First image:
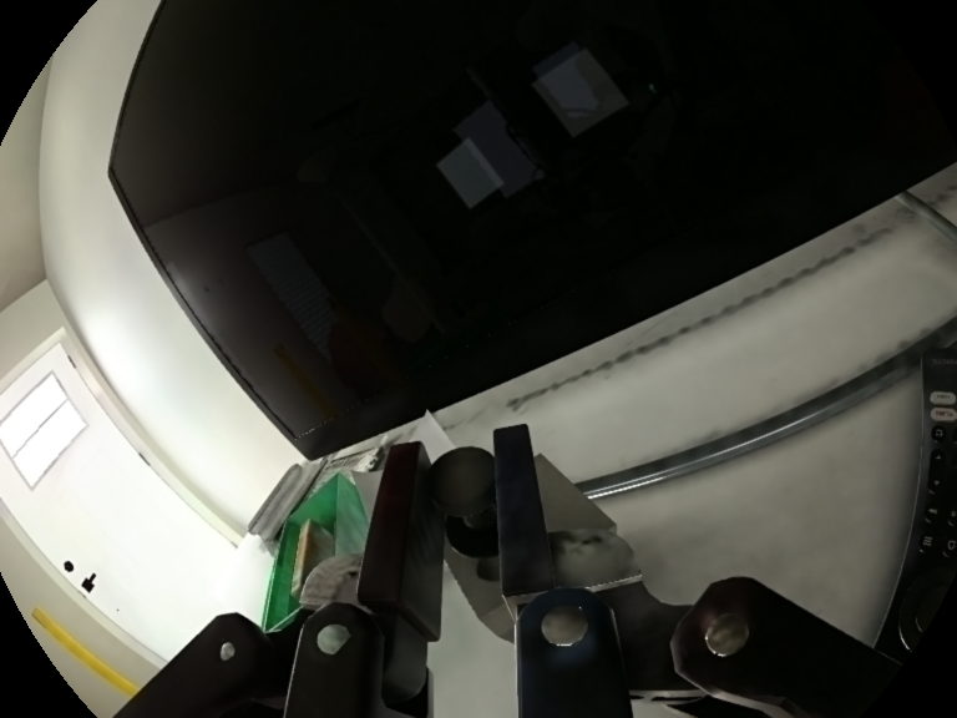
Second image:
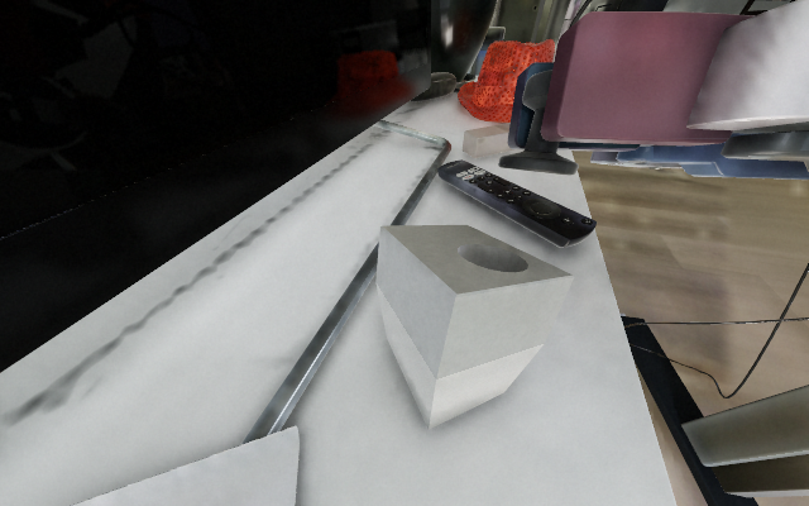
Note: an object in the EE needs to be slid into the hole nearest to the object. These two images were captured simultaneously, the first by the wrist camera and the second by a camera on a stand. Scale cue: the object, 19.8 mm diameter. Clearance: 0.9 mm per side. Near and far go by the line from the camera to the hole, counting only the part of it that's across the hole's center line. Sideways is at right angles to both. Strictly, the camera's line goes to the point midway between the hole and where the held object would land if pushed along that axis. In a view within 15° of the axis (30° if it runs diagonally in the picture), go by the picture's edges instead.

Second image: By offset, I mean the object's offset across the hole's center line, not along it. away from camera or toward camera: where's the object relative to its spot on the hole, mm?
away from camera, 4.6 mm
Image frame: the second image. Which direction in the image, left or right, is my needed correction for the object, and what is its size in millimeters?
Left, 4.7 mm
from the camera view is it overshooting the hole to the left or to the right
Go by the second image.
to the right
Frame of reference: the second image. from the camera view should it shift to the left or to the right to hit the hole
to the left
